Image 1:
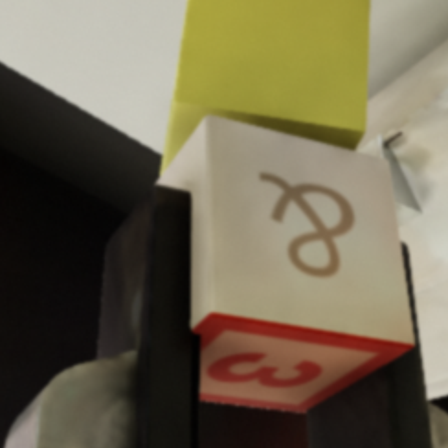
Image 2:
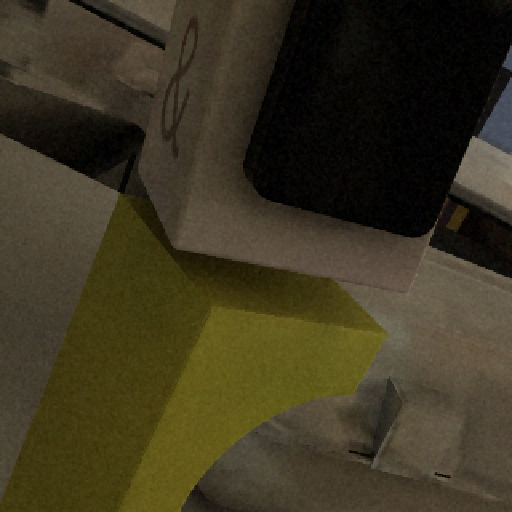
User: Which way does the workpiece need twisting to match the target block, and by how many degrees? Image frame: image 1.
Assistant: Counterclockwise, 17°
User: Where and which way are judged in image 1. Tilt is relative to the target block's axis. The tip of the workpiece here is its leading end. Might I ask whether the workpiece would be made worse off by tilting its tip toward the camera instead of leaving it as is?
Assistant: No
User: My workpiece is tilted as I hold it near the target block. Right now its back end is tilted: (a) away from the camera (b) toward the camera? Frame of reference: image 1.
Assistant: b
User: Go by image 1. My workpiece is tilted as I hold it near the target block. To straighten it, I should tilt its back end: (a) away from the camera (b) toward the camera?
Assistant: a
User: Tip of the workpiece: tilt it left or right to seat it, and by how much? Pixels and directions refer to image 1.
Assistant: Right by 7°
